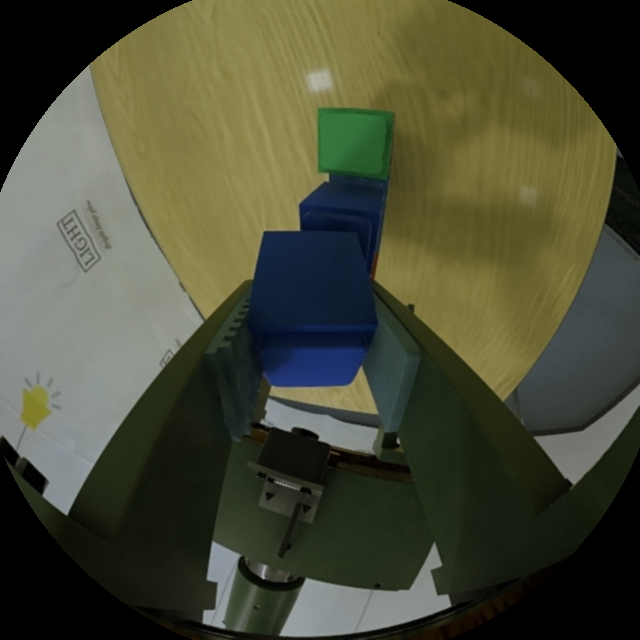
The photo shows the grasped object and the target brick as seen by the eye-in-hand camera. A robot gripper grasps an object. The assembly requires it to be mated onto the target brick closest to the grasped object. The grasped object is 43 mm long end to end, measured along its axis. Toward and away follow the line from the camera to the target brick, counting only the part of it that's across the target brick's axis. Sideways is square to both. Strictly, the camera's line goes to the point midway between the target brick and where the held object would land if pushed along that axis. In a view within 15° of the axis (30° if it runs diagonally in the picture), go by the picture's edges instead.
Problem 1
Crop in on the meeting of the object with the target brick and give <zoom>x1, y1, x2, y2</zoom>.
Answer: <zoom>120, 100, 390, 370</zoom>
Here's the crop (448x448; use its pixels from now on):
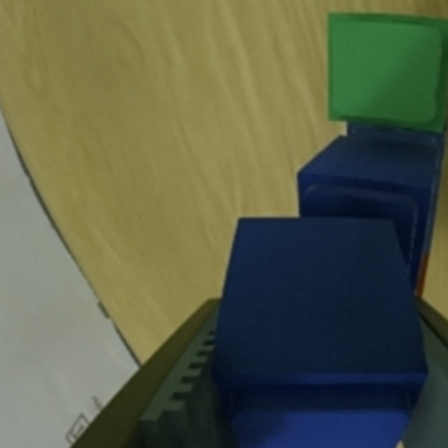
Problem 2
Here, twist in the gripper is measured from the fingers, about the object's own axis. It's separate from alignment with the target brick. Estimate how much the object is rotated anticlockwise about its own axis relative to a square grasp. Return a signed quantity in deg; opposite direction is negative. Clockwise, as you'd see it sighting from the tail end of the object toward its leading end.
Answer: -1.3
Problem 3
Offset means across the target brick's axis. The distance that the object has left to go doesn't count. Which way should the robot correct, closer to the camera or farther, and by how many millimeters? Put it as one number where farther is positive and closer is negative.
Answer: -6 mm
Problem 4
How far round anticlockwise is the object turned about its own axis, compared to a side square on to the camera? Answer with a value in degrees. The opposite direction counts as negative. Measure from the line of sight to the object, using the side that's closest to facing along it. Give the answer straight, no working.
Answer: -2.7
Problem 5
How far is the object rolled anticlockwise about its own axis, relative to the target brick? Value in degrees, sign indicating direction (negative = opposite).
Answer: -4.3
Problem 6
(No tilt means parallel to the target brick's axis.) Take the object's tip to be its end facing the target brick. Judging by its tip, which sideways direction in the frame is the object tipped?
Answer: Left
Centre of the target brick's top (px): [355, 246]
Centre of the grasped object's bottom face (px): [313, 274]
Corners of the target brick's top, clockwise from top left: [299, 189], [417, 204], [404, 300], [304, 282]
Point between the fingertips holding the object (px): [314, 350]
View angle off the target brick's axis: 32.7 deg
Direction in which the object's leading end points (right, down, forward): [-0.05, -0.82, 0.58]
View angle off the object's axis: 41.5 deg
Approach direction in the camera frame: [0.28, -0.71, 0.64]
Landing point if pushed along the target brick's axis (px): [325, 253]
